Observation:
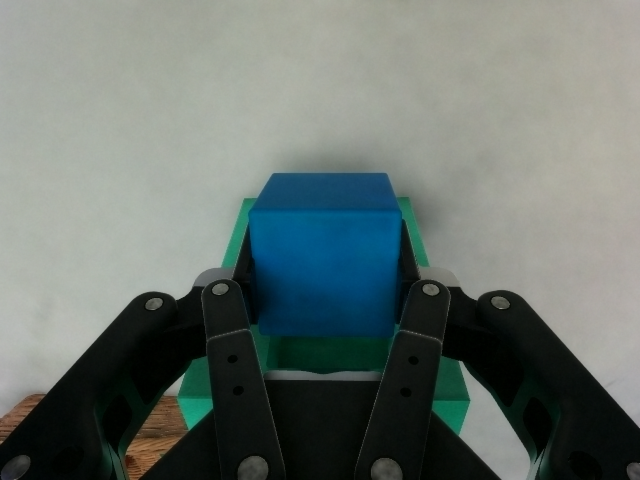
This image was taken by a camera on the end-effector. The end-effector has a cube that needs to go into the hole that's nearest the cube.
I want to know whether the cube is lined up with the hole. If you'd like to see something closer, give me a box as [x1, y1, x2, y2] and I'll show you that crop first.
[160, 140, 490, 470]
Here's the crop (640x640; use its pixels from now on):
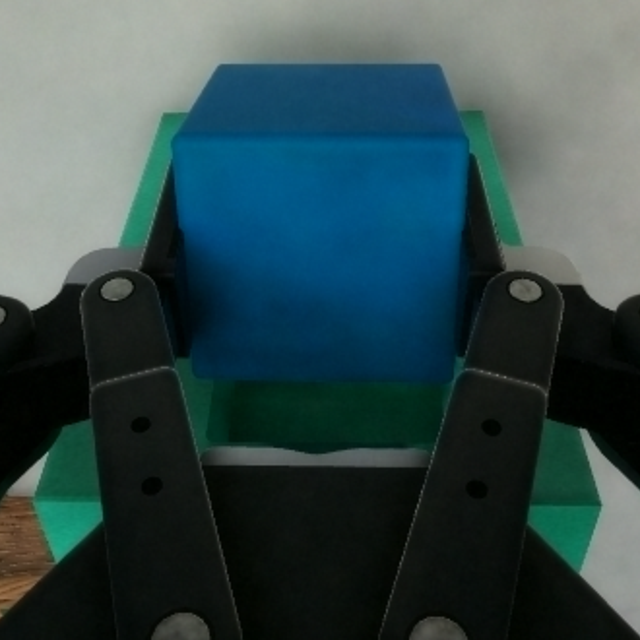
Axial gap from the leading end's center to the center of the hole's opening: 9.3 mm
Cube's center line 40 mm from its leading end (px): [324, 141]
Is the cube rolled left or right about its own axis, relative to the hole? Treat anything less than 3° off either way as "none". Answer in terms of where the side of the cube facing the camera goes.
none
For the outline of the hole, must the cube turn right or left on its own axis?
Right
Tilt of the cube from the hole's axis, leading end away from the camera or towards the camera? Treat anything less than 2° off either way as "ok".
Towards
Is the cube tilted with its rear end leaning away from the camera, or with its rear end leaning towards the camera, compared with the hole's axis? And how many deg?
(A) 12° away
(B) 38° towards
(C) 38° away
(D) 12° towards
A
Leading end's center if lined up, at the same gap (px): [337, 314]
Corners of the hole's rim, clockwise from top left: [231, 266], [442, 266], [472, 443], [204, 442]
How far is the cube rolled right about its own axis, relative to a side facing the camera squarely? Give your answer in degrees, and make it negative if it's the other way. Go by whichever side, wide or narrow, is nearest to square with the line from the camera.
-2
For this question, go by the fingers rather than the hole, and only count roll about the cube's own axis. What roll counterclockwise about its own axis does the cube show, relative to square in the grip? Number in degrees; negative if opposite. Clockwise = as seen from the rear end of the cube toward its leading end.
-1
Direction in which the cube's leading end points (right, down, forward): [0.02, 0.91, 0.40]
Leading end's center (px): [326, 314]
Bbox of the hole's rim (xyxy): [204, 266, 472, 443]
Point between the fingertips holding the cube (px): [324, 183]
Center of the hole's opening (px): [337, 344]
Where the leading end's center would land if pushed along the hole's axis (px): [326, 343]
